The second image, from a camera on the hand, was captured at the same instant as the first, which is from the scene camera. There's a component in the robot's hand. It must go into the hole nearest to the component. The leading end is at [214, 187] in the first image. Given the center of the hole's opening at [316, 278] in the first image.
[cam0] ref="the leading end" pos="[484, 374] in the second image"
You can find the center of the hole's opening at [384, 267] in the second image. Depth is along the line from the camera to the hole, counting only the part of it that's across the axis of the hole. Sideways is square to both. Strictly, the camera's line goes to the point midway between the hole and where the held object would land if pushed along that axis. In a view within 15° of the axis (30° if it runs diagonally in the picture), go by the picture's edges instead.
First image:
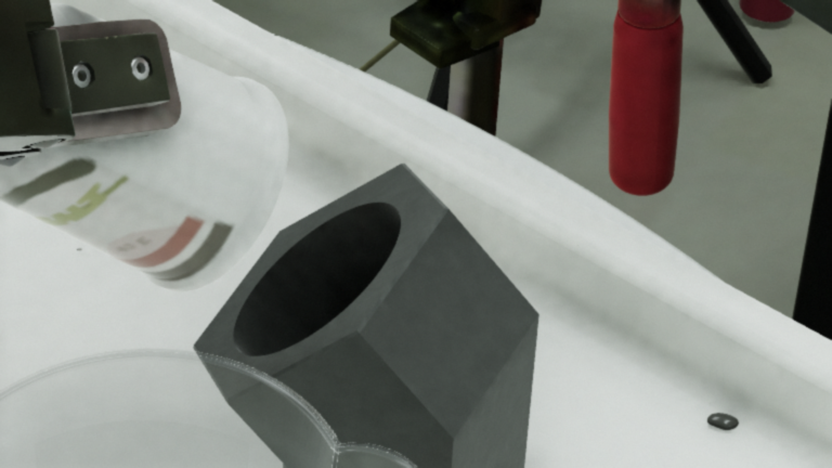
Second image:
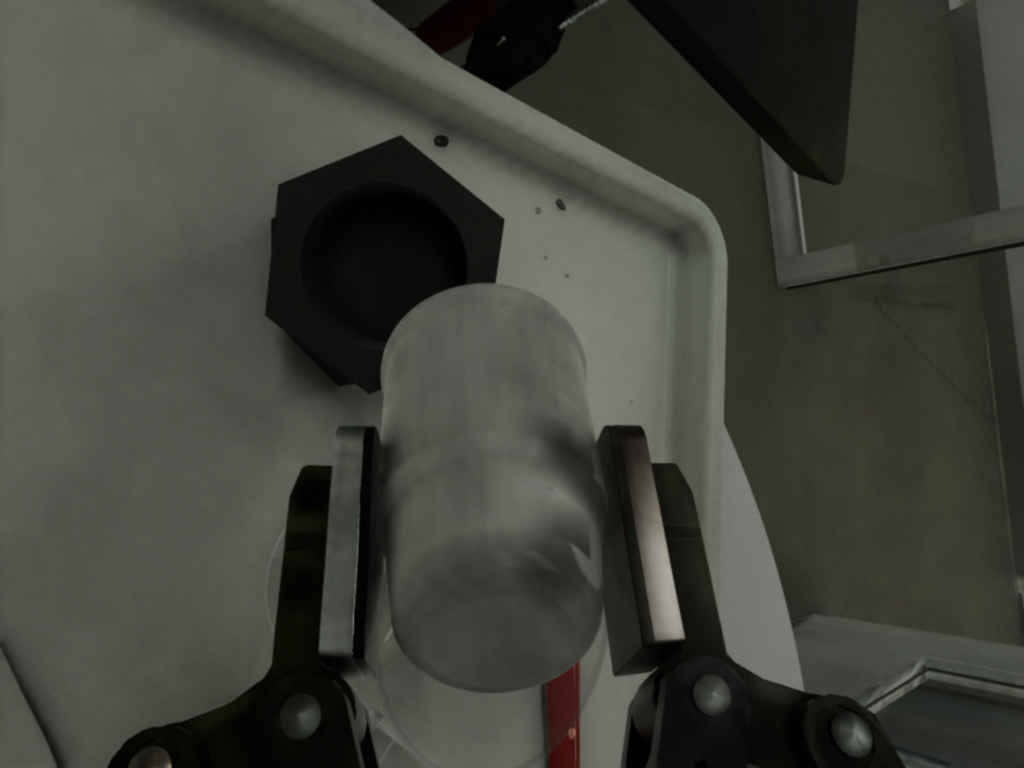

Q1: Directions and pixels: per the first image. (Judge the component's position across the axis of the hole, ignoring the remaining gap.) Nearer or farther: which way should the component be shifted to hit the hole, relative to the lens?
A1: Farther

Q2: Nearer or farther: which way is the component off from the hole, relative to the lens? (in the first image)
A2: Nearer

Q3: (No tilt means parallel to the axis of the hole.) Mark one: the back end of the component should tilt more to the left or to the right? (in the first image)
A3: right

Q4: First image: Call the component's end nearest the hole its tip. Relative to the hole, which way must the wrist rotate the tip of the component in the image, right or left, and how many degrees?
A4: Left, 19 degrees

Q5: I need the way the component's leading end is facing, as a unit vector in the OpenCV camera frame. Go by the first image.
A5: [0.71, 0.34, 0.62]

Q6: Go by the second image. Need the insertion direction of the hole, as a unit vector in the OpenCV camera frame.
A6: [-0.04, -0.14, 0.99]

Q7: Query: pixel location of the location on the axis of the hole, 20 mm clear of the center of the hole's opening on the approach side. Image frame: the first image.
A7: [258, 212]

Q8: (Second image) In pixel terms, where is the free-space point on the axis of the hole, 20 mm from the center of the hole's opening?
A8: [373, 265]

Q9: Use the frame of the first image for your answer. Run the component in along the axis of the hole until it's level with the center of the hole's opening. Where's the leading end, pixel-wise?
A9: [350, 338]

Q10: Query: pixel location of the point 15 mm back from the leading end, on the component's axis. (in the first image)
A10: [157, 160]

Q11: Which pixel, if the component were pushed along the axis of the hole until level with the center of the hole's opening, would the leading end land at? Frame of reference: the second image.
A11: [483, 354]

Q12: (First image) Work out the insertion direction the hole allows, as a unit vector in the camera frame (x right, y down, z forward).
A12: [0.60, 0.69, 0.39]

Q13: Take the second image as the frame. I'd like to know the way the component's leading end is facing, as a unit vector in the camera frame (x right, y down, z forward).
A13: [-0.06, -0.54, 0.84]

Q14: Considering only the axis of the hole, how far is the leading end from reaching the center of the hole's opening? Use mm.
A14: 43.9 mm

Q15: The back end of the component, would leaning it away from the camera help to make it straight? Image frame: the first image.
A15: Yes

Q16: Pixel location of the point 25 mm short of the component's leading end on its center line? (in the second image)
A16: [488, 442]

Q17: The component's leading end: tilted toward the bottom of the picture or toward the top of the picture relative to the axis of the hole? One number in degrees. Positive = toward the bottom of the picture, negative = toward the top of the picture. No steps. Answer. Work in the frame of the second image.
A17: -25
